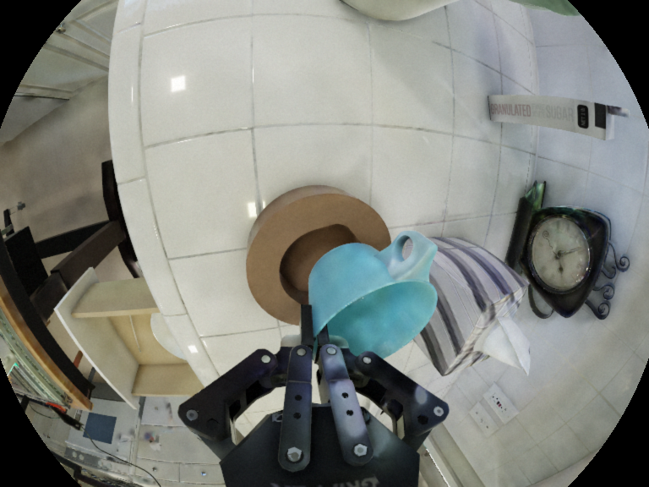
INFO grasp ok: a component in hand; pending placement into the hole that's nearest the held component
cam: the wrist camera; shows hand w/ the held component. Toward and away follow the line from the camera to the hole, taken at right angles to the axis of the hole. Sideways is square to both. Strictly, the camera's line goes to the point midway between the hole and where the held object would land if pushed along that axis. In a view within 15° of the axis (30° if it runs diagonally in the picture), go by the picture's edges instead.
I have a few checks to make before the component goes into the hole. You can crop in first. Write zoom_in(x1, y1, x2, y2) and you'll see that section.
zoom_in(240, 170, 440, 370)
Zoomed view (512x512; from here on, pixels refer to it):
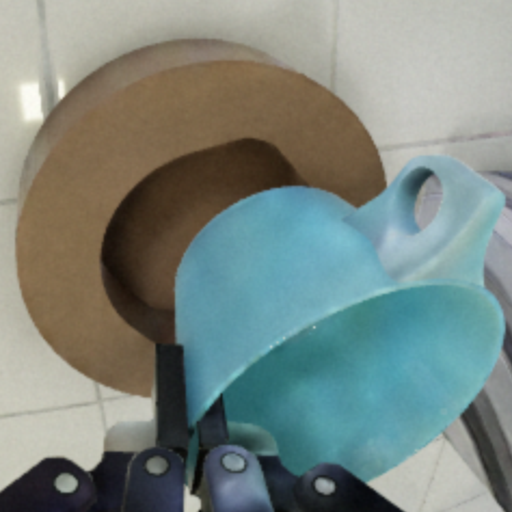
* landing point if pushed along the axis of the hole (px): (256, 247)
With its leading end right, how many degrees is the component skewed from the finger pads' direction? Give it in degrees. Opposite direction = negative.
-14
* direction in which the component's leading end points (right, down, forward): [-0.31, -0.53, 0.79]
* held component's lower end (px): (269, 267)
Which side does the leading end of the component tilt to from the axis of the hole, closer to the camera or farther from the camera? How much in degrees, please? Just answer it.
closer, 8°
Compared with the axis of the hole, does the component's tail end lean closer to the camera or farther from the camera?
farther
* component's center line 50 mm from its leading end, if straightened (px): (331, 359)
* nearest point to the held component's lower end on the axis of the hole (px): (228, 276)
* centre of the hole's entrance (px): (216, 255)
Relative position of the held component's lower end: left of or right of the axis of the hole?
right
